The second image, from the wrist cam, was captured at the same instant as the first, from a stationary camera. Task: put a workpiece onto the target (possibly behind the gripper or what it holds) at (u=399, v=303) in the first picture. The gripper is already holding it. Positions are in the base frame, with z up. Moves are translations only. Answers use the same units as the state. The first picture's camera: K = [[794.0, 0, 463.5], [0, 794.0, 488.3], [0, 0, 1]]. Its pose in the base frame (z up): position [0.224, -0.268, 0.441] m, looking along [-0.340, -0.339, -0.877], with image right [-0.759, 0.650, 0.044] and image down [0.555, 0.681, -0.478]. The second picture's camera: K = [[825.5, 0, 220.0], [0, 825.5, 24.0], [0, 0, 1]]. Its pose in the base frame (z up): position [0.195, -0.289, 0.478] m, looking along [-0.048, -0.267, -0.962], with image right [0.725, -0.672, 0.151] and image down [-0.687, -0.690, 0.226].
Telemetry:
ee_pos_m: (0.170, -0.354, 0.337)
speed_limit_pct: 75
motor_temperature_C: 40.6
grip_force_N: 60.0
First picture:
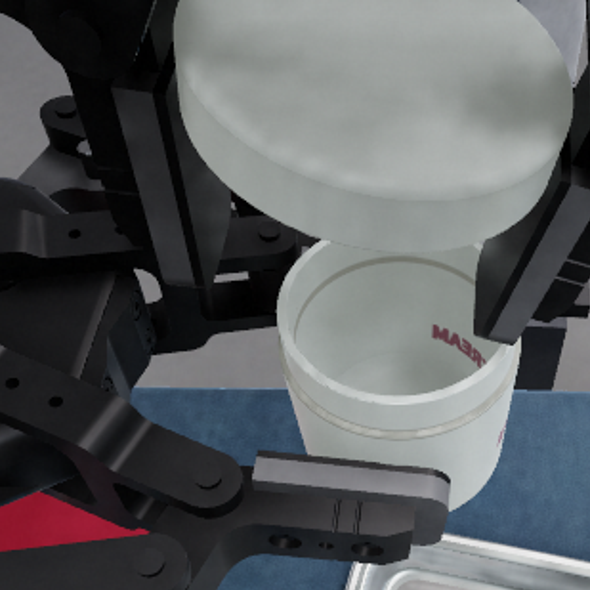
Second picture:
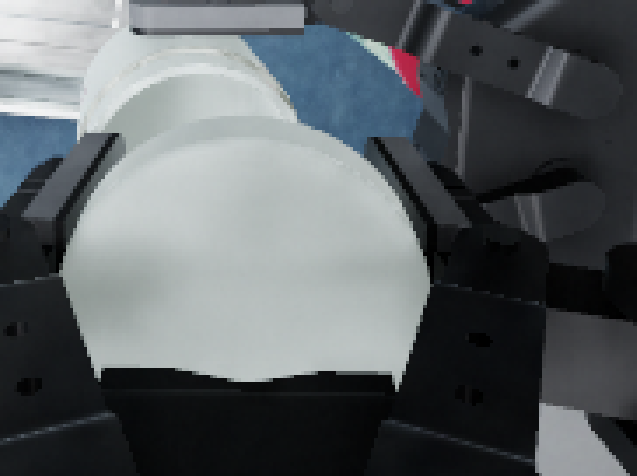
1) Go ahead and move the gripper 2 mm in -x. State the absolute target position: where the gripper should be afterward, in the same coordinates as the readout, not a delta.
(0.168, -0.354, 0.337)
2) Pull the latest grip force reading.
60.0 N
